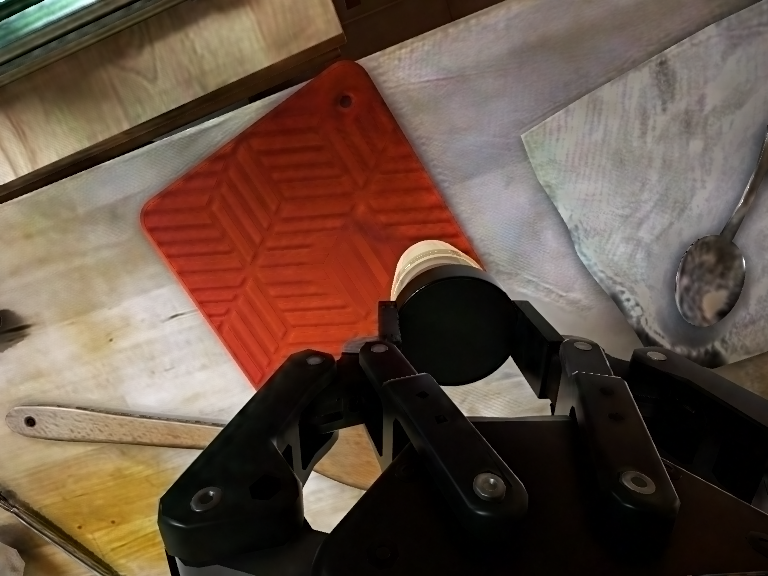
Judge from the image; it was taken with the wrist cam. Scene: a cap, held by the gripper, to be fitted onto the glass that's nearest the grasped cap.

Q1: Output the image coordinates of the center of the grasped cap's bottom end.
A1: x=450, y=320

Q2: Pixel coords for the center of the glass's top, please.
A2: x=444, y=307

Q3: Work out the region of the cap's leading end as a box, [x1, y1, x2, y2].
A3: [390, 263, 509, 369]

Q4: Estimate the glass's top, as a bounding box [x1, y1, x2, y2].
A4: [392, 256, 496, 356]

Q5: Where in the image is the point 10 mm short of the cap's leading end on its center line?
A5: x=454, y=332

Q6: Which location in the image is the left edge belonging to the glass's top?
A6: x=392, y=306

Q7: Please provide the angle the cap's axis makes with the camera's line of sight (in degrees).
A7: 31°

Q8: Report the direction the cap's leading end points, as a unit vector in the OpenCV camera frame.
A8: [-0.03, -0.41, 0.91]

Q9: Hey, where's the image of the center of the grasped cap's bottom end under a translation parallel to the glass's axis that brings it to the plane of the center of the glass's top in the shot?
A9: x=448, y=314

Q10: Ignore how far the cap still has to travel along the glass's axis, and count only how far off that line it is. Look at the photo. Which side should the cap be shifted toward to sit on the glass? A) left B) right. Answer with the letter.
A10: A

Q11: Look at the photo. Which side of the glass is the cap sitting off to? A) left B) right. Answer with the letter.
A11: B

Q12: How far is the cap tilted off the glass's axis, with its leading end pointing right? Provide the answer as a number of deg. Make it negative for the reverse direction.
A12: -5

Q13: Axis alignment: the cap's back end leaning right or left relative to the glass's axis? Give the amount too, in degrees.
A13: Right, 5°

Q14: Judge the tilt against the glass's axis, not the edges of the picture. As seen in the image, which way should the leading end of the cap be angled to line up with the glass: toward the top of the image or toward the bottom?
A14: bottom

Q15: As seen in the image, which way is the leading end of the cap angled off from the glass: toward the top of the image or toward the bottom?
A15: top

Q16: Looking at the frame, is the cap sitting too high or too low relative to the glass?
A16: Too low
